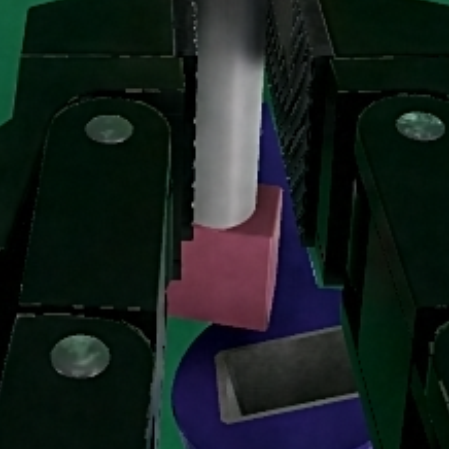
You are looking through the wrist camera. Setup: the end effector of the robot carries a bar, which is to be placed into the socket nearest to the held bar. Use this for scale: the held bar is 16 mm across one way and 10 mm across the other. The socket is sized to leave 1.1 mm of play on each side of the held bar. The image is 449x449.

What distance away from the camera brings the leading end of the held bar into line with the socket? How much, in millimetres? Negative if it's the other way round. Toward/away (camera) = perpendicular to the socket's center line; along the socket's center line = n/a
-10
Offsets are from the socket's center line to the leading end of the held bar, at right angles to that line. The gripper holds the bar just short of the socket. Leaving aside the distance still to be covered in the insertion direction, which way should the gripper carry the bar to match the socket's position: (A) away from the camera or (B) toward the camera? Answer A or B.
B
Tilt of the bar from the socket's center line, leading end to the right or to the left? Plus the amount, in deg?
Left, 14°
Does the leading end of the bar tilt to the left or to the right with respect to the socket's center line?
Left
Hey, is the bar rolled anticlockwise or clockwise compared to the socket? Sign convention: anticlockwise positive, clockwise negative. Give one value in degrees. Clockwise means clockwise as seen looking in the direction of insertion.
-14
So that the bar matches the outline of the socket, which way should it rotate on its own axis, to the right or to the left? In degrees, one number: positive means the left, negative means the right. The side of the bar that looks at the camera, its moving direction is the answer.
-14
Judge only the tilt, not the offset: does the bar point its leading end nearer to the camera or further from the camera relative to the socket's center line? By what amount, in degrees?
Further, 11°
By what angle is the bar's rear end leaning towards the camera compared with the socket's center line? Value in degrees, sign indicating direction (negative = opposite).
11
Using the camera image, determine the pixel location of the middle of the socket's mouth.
[293, 371]
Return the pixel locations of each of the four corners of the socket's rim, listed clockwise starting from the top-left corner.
[223, 354], [354, 326], [369, 389], [229, 418]
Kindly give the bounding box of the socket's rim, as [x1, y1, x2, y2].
[223, 326, 369, 418]
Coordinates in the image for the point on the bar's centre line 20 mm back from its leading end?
[217, 189]
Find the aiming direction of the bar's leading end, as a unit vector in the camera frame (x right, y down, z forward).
[0.02, 0.82, 0.57]
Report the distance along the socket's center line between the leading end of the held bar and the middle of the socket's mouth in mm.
8 mm
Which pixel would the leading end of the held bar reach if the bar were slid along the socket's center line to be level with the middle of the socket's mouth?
[226, 339]
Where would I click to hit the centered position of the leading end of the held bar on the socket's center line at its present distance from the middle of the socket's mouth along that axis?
[280, 327]
